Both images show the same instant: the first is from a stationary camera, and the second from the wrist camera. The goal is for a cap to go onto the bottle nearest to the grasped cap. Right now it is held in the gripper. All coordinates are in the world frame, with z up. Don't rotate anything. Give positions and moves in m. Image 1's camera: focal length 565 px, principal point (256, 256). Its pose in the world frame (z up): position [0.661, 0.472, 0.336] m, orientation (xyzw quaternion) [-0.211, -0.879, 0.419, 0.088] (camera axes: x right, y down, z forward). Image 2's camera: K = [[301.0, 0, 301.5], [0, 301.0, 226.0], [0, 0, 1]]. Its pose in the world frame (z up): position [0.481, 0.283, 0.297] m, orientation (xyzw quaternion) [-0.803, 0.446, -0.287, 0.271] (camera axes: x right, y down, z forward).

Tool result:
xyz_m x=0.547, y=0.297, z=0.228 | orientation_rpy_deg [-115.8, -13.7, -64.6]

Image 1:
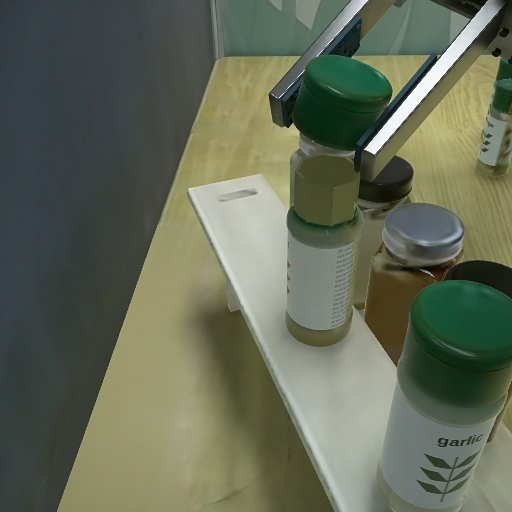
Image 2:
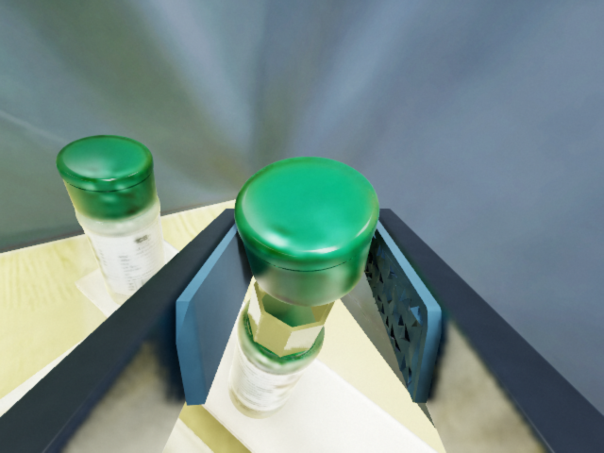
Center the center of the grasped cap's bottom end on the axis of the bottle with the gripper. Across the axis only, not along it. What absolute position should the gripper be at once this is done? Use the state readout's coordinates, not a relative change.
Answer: x=0.547, y=0.296, z=0.228

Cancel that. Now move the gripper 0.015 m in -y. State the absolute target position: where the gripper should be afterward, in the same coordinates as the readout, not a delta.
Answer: x=0.547, y=0.282, z=0.228
